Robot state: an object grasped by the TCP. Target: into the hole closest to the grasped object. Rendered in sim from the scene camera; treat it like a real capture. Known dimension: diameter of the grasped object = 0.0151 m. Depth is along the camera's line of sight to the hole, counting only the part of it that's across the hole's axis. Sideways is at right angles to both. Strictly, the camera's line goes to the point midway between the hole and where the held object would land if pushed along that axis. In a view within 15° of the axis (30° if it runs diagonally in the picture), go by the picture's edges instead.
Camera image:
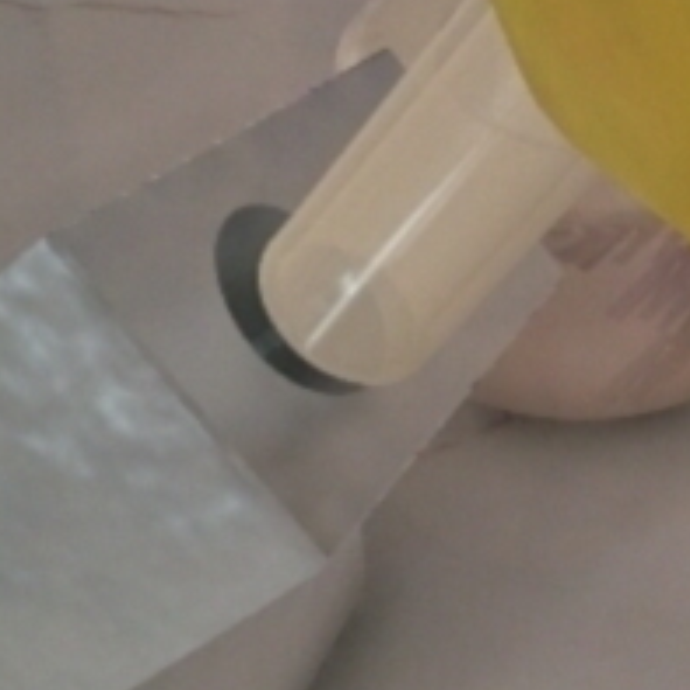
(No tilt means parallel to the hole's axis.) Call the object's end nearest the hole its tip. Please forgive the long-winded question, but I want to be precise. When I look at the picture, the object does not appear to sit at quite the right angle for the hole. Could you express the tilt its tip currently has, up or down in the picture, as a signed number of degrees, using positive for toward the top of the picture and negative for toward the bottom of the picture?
-10.4°
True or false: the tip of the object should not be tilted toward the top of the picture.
False
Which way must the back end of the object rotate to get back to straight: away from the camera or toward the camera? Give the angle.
Away from the camera, 7.0°
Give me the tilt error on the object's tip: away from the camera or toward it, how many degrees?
Away from the camera, 7.0°
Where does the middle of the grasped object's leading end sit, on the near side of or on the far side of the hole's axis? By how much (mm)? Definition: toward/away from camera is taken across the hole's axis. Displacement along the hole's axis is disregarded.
0.0 mm
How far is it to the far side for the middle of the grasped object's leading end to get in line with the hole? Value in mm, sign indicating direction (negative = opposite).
0.0
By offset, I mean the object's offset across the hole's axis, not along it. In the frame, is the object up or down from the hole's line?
It's down from the line in the frame.
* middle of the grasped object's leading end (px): [346, 306]
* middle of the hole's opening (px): [303, 299]
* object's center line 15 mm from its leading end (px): [449, 186]
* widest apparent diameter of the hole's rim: 221 px
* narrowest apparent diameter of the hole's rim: 131 px
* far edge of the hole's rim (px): [355, 263]
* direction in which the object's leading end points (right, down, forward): [-0.62, 0.60, 0.50]
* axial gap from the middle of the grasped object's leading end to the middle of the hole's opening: 2.8 mm
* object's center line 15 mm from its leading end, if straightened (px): [484, 207]
